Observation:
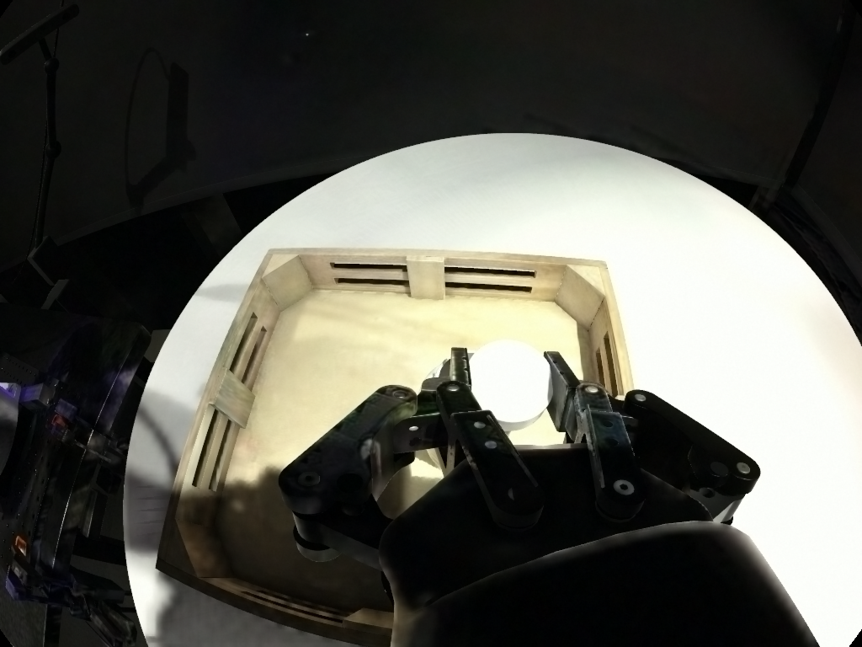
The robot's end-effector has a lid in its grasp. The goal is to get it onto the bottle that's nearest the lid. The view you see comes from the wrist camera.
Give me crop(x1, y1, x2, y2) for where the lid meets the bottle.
crop(380, 270, 640, 530)
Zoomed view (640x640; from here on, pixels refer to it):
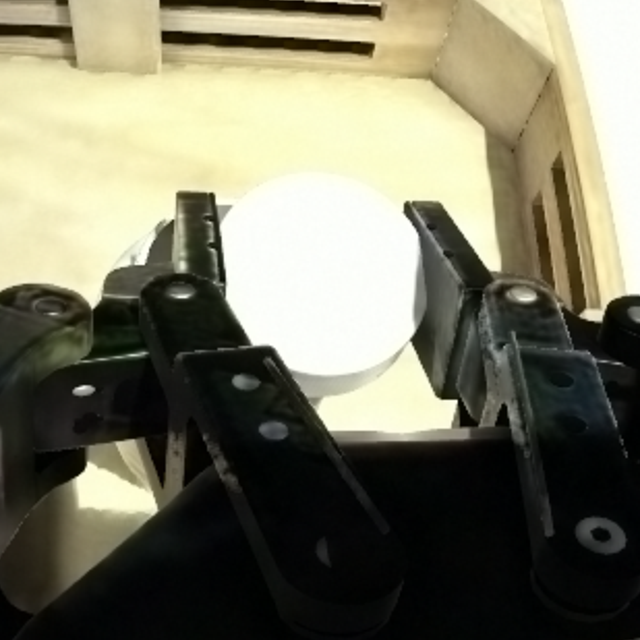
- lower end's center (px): (311, 294)
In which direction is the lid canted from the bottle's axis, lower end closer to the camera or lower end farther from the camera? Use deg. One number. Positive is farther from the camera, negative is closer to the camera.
0
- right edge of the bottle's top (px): (313, 288)
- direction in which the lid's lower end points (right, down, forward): [0.00, 0.57, 0.82]
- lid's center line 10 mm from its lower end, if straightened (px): (318, 270)
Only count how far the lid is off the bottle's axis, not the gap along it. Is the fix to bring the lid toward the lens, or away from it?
Away from the lens, 4.6 mm.
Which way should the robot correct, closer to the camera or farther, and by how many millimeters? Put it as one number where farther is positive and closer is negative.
+4.6 mm
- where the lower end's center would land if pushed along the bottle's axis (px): (306, 309)
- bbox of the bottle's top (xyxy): [135, 195, 313, 356]
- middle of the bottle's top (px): (225, 272)
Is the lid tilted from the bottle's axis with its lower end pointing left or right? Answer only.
left
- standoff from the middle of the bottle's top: 6.8 mm
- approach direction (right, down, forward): [0.05, 0.58, 0.81]
